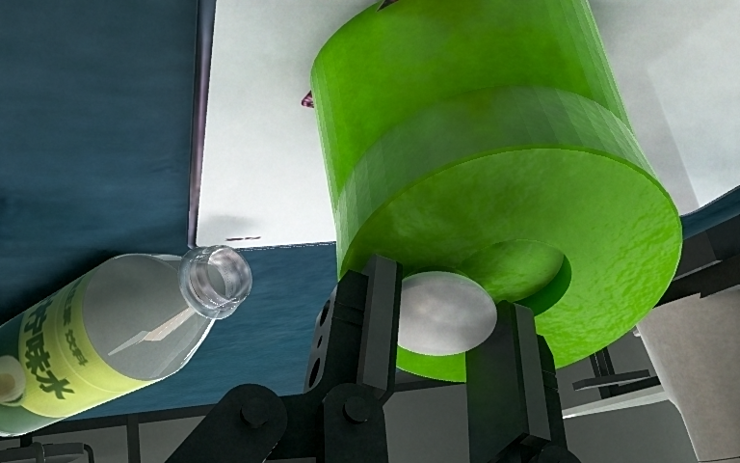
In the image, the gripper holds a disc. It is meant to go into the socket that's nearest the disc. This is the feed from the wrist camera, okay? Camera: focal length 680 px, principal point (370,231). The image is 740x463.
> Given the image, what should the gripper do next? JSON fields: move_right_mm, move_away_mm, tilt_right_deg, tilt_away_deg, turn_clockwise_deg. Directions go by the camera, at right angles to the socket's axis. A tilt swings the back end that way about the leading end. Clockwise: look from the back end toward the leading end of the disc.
{"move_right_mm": 17.9, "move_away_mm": 5.4, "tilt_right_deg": 8, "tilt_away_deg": 2, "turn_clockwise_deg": 0}
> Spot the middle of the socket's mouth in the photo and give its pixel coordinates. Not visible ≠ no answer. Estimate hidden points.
(508,284)
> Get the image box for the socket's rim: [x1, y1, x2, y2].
[447, 239, 571, 325]
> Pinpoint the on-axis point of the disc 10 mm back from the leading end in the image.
(437,323)
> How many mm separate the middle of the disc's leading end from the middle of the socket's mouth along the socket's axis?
2 mm
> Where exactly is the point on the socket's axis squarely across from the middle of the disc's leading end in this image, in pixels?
(510,290)
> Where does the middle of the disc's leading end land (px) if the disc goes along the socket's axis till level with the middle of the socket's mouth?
(436,286)
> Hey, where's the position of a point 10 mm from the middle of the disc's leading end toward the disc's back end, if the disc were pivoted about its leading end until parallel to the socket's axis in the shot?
(442,323)
